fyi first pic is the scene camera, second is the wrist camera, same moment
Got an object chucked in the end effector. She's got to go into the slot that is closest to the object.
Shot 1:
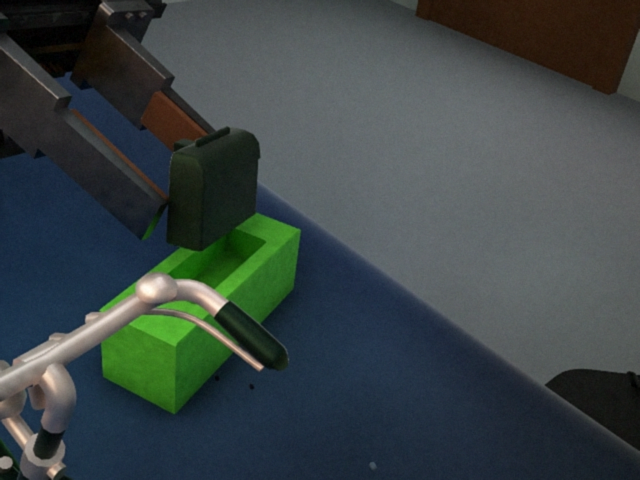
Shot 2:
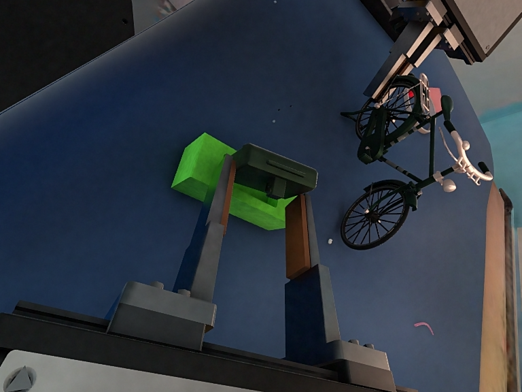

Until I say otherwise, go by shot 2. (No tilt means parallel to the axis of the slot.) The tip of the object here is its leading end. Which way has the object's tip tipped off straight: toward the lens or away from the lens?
Away from the lens, by 10°.
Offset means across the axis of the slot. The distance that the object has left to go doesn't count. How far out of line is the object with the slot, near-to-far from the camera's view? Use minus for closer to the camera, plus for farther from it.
-4.3 mm
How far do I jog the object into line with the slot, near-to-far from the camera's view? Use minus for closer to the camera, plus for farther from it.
+4.3 mm
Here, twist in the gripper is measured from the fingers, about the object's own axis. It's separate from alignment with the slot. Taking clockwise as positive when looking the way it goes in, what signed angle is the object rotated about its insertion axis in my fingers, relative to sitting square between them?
-7°
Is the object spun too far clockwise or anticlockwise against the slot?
anticlockwise
